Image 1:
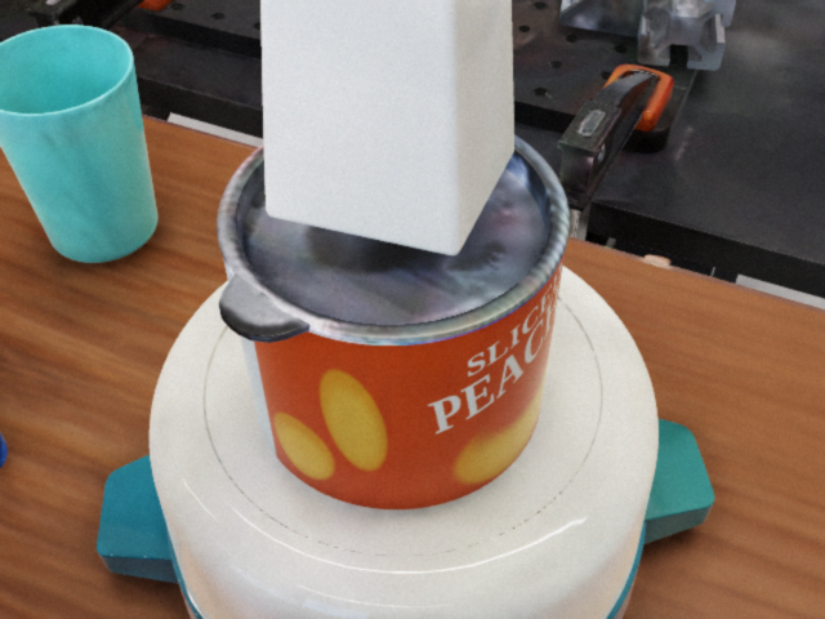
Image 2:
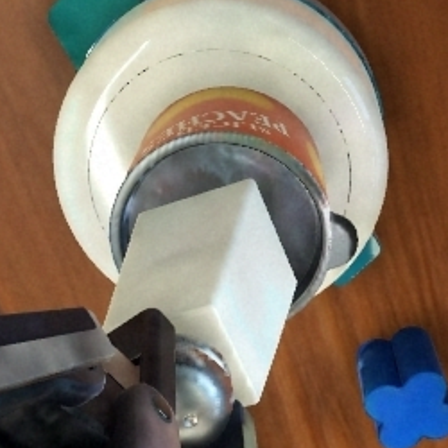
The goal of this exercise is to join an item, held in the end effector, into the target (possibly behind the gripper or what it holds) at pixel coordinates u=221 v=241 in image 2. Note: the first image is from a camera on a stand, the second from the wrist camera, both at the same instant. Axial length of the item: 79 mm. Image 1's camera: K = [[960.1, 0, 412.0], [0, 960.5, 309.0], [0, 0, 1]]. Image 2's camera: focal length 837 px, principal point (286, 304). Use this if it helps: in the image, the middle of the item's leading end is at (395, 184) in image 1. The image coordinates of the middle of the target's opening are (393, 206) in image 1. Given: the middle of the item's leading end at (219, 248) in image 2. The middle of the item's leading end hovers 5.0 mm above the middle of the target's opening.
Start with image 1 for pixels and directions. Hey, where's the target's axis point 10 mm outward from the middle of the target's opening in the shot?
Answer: (392, 163)
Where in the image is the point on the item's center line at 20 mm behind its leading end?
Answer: (393, 83)
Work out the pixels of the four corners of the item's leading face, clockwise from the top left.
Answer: (343, 121), (515, 153), (458, 260), (263, 218)
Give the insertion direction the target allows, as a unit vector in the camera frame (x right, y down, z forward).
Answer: [0.01, 0.67, 0.74]
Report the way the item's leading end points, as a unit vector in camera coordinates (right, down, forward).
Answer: [0.01, 0.76, 0.65]
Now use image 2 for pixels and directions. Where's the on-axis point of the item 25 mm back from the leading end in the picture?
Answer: (205, 294)
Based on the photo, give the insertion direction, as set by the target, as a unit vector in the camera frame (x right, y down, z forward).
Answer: [-0.02, -0.46, 0.89]
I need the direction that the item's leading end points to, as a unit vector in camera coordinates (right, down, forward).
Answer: [0.07, -0.53, 0.85]
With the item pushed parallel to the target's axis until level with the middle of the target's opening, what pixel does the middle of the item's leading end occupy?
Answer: (220, 241)
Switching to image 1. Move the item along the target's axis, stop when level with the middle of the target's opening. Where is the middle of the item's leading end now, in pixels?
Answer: (395, 205)
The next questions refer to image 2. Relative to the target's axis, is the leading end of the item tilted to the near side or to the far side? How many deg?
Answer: 5° to the near side
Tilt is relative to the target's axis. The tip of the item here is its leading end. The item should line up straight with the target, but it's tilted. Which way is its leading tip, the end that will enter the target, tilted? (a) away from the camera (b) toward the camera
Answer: b
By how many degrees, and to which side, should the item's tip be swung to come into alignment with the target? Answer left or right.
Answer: 4 degrees, left
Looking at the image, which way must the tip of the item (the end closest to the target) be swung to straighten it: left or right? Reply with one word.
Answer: left
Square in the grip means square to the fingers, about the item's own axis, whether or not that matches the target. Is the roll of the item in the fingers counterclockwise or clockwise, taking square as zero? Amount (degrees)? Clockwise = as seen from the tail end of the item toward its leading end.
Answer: 14° clockwise
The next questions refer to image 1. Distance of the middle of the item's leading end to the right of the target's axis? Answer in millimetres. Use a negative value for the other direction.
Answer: +0.4
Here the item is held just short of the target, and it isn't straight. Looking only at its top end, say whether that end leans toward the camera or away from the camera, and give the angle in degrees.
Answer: Away from the camera, 7°
